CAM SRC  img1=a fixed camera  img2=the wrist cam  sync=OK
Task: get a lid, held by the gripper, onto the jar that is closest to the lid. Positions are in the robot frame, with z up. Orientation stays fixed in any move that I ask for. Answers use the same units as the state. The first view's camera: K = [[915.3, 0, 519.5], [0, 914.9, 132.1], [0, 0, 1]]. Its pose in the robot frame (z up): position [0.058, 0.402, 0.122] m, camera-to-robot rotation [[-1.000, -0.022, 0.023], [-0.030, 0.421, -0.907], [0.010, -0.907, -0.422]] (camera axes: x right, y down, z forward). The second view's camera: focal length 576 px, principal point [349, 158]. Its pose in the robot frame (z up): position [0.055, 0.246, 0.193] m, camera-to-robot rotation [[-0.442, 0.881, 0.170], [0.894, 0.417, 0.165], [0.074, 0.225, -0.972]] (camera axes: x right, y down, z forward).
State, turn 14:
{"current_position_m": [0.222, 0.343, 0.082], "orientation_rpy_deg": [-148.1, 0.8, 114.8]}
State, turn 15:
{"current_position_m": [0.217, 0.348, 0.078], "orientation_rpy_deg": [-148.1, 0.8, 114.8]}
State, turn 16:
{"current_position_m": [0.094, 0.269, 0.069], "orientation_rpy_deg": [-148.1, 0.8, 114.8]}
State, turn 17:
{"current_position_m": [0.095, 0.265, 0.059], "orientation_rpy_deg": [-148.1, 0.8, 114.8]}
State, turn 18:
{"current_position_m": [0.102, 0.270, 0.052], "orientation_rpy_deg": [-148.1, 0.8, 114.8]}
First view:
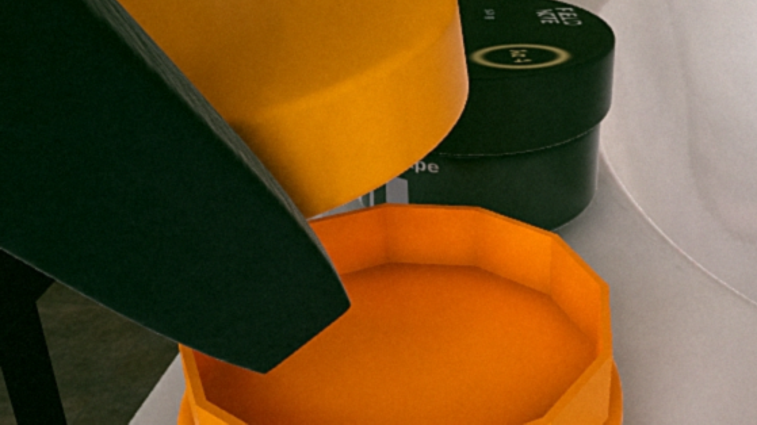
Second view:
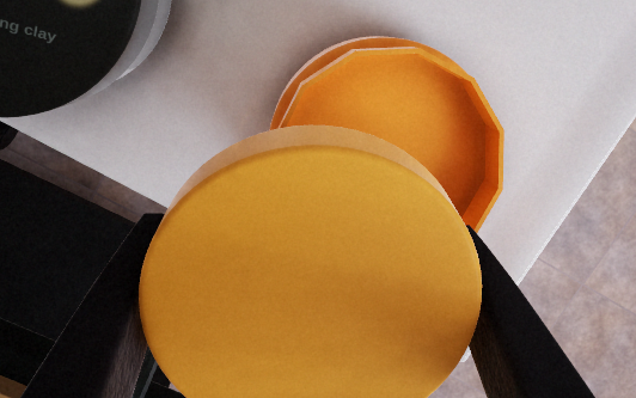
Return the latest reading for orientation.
[-148.1, 0.8, 114.8]
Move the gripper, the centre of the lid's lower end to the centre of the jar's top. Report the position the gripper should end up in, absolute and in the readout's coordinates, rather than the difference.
[0.075, 0.282, 0.026]
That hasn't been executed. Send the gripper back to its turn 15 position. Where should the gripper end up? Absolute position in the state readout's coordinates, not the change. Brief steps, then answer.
Now at [0.102, 0.270, 0.052]
Move by [0.115, 0.078, 0.026]
x: 0.102 + 0.115 = 0.217
y: 0.270 + 0.078 = 0.348
z: 0.052 + 0.026 = 0.078
So: [0.217, 0.348, 0.078]
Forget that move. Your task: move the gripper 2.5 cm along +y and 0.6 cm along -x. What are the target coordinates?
[0.096, 0.295, 0.052]
